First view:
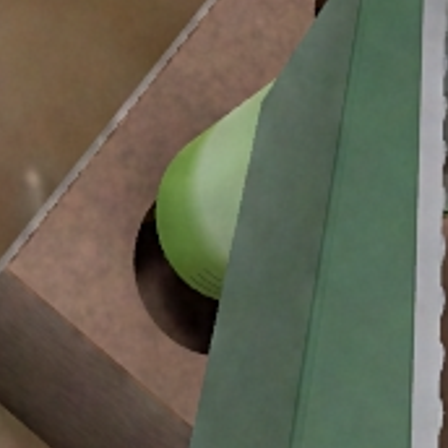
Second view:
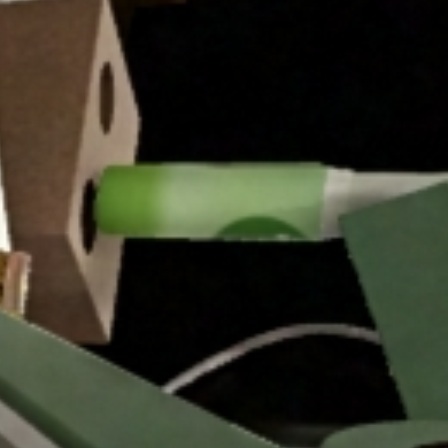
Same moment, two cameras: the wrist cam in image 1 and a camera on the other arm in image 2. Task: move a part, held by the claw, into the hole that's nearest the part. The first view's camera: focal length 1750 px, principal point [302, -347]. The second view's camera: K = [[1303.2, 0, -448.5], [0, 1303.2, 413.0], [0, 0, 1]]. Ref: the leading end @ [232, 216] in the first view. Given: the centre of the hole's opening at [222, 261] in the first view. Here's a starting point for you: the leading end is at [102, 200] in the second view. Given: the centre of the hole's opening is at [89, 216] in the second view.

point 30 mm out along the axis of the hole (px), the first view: [312, 197]
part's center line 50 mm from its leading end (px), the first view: [392, 120]
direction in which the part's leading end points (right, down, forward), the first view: [-0.33, 0.44, 0.83]
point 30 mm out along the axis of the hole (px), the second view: [210, 212]
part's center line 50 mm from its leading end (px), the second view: [312, 204]
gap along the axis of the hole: 3.4 mm
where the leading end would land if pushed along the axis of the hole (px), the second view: [89, 200]
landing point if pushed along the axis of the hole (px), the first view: [223, 223]

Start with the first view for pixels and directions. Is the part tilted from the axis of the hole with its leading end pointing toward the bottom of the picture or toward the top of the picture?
up

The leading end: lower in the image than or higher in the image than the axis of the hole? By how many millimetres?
higher, 4.3 mm

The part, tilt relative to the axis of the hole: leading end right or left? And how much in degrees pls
right, 1 degree

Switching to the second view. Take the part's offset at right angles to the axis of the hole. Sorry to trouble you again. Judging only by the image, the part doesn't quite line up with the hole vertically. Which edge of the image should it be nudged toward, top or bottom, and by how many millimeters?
Bottom, 4.3 mm

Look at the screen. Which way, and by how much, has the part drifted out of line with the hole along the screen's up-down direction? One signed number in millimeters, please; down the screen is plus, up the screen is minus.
-4.3 mm

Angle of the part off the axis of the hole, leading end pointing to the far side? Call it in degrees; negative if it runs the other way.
1
